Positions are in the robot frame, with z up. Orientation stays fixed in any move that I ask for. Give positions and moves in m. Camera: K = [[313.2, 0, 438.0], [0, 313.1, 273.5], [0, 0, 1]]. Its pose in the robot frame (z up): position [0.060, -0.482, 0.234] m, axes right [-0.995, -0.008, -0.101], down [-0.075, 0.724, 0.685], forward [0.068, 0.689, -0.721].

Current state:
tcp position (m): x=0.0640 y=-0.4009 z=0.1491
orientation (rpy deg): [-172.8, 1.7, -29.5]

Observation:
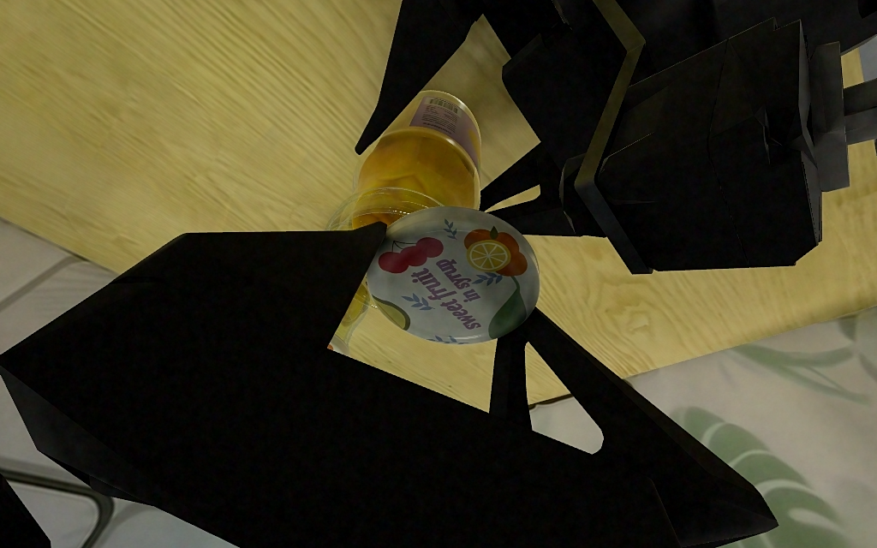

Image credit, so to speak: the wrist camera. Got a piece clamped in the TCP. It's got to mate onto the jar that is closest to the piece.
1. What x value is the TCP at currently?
0.0640 m
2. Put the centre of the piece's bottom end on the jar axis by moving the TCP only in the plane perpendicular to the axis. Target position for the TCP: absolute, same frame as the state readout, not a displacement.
x=0.0857 y=-0.4012 z=0.1491
